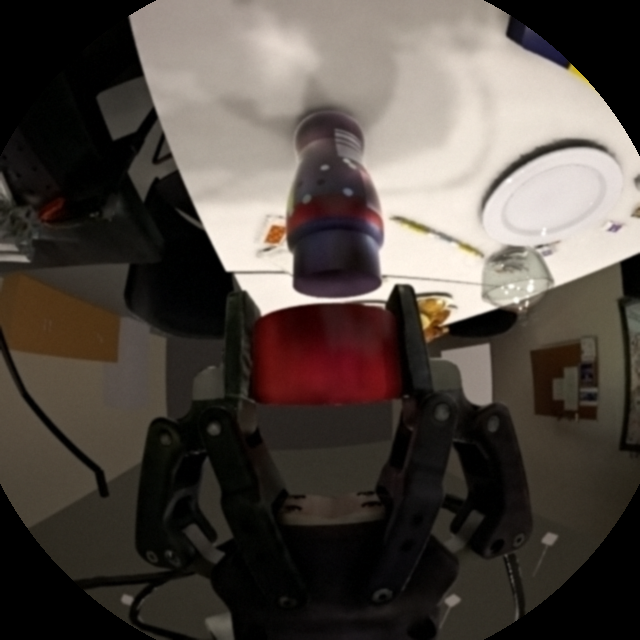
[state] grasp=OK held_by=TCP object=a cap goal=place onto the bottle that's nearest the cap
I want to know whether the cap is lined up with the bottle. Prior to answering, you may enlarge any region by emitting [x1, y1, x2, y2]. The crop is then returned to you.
[150, 130, 450, 430]
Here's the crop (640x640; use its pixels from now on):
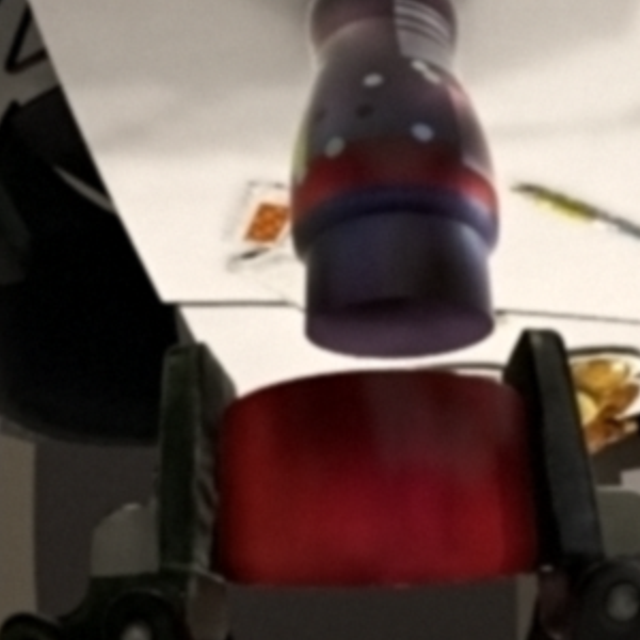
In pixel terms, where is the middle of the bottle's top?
(400, 334)
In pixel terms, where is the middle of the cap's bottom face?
(371, 420)
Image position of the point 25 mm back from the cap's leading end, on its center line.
(376, 567)
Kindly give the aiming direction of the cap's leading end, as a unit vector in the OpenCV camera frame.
[-0.03, -0.96, 0.29]
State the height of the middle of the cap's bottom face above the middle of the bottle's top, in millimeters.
22 mm
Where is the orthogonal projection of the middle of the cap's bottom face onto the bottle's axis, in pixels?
(405, 434)
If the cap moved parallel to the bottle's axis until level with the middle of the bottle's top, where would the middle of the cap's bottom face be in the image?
(367, 301)
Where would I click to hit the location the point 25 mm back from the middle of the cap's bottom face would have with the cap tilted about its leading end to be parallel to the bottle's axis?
(376, 566)
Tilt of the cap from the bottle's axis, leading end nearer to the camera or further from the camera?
further
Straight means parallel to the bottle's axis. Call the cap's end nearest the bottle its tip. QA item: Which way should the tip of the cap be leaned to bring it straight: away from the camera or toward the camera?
The tip should be leaned 6.1° toward the camera.
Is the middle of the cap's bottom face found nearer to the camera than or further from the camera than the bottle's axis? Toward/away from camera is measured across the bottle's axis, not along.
nearer
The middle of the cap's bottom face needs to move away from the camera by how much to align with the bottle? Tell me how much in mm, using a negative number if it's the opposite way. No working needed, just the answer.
20
